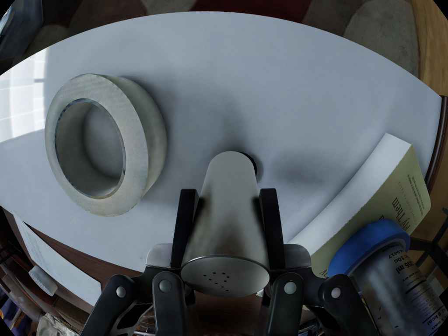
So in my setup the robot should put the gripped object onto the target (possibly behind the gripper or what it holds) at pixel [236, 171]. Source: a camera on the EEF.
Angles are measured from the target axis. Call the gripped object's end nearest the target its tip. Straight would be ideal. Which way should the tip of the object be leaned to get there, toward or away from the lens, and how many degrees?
Away from the lens, 7°

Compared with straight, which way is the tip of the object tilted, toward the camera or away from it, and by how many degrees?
Toward the camera, 7°

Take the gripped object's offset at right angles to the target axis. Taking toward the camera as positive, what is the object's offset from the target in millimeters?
8 mm

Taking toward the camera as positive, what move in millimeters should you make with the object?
-8 mm

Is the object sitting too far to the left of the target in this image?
Yes

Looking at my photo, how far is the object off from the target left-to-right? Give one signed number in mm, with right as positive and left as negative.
-4 mm
